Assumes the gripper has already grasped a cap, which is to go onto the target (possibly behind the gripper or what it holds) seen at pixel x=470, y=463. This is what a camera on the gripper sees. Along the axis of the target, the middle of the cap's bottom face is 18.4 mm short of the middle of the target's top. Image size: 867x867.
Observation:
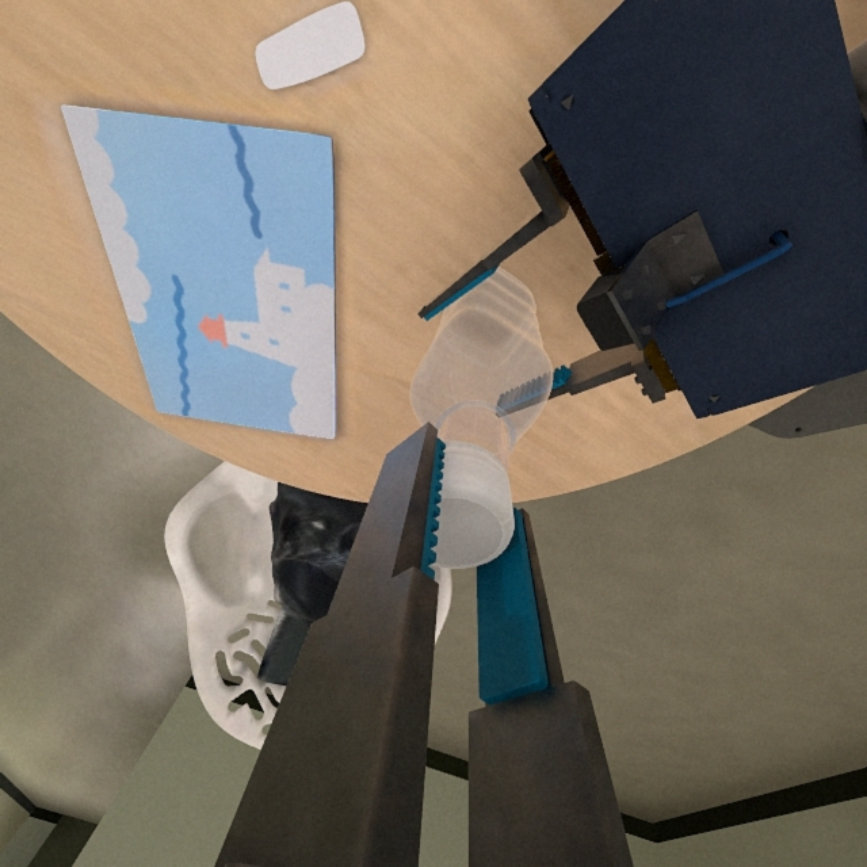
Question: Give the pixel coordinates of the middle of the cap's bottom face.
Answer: (454, 479)
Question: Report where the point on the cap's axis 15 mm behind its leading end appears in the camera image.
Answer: (453, 515)
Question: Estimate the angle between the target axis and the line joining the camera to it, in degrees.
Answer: 38°
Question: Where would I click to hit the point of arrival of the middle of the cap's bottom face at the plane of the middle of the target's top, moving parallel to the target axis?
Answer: (459, 446)
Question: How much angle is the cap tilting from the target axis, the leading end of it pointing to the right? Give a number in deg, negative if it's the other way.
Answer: -4
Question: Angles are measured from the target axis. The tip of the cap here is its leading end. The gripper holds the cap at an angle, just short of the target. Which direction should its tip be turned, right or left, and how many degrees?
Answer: Right, 4 degrees
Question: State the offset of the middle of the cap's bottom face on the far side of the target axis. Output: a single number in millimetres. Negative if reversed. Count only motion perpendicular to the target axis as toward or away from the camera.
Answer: -7.0
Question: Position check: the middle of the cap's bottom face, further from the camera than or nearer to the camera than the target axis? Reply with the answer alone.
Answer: Nearer
